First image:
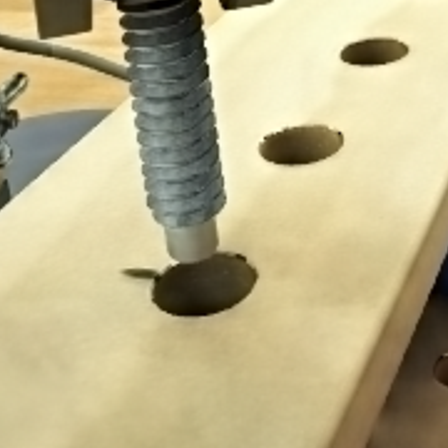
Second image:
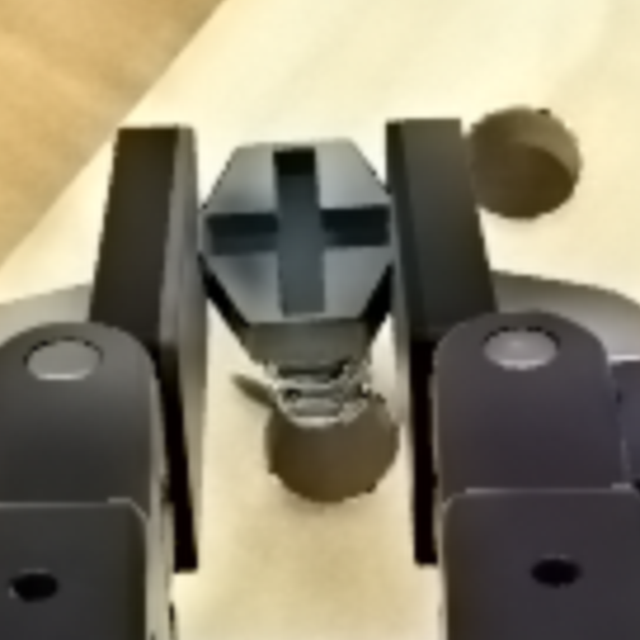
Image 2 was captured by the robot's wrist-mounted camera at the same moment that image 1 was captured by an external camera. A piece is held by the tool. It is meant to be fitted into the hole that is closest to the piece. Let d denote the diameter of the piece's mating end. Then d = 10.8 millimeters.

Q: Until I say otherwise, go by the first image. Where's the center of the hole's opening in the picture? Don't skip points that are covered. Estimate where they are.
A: (204,282)

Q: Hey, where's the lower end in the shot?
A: (193,249)

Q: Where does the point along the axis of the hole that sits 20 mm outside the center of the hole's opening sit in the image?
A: (183,153)

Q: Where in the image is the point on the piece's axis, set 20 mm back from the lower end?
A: (175,122)

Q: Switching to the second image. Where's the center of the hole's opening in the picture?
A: (329,439)

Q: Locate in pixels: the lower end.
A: (323,400)

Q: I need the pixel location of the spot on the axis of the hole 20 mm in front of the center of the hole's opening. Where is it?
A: (319,382)

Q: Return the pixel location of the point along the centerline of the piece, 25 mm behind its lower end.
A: (312,328)

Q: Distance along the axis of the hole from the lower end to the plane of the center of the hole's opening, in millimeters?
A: 3 mm

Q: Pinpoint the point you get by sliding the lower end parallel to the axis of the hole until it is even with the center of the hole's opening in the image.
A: (325,409)

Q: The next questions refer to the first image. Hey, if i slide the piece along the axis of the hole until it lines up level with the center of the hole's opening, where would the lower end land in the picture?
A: (196,269)

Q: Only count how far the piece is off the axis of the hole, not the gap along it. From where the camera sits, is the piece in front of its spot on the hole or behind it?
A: behind

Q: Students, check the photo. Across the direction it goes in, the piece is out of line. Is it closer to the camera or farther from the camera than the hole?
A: Farther

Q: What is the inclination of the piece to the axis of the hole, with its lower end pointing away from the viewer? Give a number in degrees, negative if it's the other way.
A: 1

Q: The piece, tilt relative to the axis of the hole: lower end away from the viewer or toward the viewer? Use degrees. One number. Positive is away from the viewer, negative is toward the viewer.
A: 1

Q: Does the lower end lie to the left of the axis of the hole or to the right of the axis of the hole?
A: Left
